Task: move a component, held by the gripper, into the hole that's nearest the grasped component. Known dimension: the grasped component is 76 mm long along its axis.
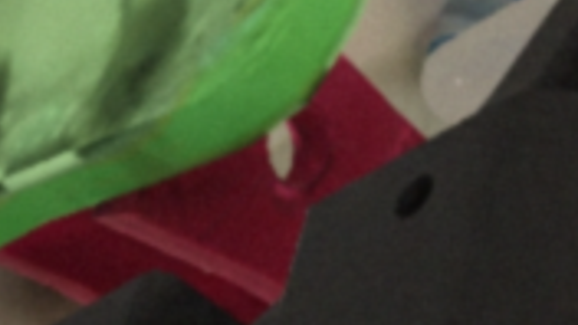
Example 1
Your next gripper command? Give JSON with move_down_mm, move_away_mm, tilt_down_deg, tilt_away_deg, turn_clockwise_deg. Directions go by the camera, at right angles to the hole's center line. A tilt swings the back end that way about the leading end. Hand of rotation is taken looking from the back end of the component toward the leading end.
{"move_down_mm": 3.4, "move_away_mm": 9.5, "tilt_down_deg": 17, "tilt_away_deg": -6, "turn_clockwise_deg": 0}

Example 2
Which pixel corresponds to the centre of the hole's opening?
[302, 142]

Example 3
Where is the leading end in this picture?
[433, 98]

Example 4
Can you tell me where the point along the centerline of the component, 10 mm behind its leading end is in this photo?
[489, 67]

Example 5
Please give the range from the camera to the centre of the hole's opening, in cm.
22.7 cm

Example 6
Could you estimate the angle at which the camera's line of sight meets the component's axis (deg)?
55

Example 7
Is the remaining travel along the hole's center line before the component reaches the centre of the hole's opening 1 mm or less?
No

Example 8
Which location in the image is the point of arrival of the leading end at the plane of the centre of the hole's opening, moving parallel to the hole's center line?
[250, 126]

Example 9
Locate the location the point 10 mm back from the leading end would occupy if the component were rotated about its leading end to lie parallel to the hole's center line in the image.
[490, 89]
